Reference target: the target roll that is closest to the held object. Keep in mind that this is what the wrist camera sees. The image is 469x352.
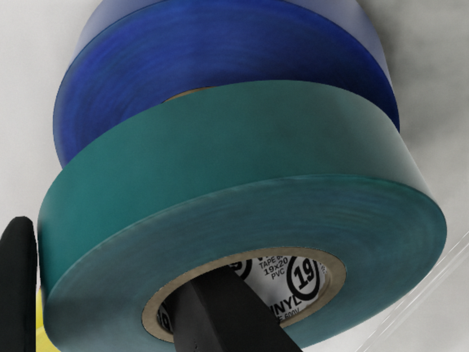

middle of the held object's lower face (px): x=220, y=220
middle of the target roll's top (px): x=218, y=158
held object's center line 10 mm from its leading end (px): x=232, y=262
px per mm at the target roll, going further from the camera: 3.3
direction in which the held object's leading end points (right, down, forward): [-0.17, -0.83, 0.53]
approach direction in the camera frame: [0.12, -0.76, 0.63]
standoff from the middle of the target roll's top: 18.9 mm
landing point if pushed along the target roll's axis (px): x=224, y=156
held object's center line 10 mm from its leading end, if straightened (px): x=217, y=259

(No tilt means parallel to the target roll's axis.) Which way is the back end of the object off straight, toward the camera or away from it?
Away from the camera, by 8°.

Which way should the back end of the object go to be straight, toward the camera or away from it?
Toward the camera, by 8°.

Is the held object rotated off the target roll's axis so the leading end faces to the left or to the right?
left

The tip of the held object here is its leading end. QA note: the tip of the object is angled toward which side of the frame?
Left

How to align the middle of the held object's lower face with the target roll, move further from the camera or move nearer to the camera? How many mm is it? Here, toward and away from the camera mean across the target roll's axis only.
further, 0.7 mm

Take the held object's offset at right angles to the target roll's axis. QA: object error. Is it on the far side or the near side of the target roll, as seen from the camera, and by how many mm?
Near side, 0.7 mm
